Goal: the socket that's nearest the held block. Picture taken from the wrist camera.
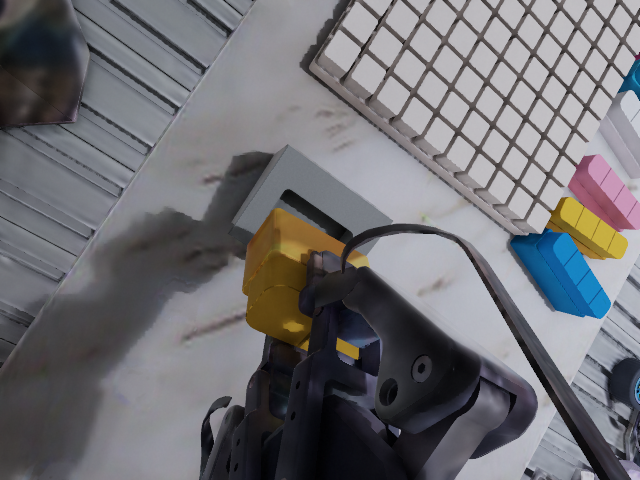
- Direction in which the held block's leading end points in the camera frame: [-0.07, -0.56, 0.83]
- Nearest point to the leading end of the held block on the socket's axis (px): (313, 266)
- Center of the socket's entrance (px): (309, 228)
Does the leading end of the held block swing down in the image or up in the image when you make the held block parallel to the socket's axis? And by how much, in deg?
18° down
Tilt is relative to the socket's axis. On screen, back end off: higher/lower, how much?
Lower, 18°
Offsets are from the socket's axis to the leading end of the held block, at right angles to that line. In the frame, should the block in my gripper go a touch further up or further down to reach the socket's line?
down
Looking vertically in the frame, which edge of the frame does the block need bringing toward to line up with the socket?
The bottom edge
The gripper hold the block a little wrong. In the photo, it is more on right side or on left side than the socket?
Left side
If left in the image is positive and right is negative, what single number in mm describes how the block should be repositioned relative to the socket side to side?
-2.5 mm
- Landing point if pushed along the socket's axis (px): (305, 219)
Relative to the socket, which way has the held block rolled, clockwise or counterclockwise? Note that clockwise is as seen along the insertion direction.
Counterclockwise
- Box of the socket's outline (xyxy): [262, 187, 355, 267]
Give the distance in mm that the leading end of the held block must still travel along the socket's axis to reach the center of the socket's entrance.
Can't tell exactly when looking along the axis: about 71 to 102 mm. A look from the side would settle it.
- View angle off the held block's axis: 36°
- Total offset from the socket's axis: 8.3 mm
